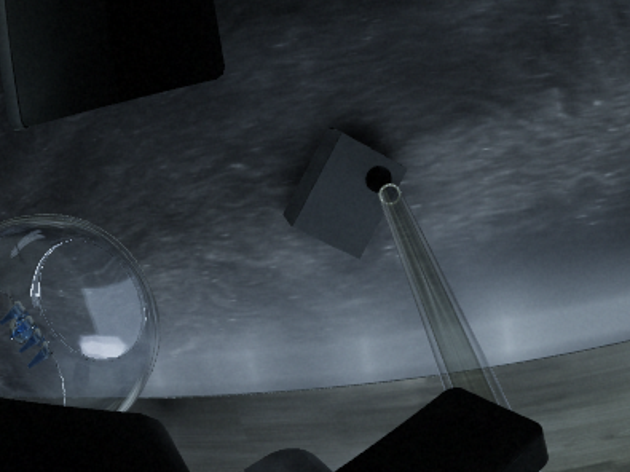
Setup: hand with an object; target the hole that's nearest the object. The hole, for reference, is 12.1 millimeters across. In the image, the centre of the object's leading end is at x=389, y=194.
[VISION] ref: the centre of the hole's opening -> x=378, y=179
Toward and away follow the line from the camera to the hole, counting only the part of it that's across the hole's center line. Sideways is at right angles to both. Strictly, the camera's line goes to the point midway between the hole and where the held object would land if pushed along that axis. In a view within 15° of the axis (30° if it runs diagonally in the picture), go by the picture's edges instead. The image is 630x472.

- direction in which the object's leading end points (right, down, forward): [-0.03, -0.24, 0.97]
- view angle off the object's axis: 16°
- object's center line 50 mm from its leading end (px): x=404, y=229
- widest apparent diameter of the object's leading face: 23 px
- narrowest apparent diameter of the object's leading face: 22 px
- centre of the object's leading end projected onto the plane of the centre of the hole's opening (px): x=388, y=193
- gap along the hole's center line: 2.3 mm
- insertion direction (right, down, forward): [-0.24, -0.15, 0.96]

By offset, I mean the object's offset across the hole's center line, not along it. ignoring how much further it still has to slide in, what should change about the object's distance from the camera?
make it closer

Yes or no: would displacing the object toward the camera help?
Yes
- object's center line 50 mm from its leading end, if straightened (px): x=433, y=217

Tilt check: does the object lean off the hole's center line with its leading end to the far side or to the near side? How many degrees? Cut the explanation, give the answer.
far side, 9°

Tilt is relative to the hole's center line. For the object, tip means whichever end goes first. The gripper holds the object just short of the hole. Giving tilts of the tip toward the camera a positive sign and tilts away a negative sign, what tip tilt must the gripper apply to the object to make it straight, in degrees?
+9°

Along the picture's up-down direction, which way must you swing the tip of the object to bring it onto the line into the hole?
Downward

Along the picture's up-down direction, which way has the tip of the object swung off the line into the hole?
Upward
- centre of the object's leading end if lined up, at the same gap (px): x=380, y=179
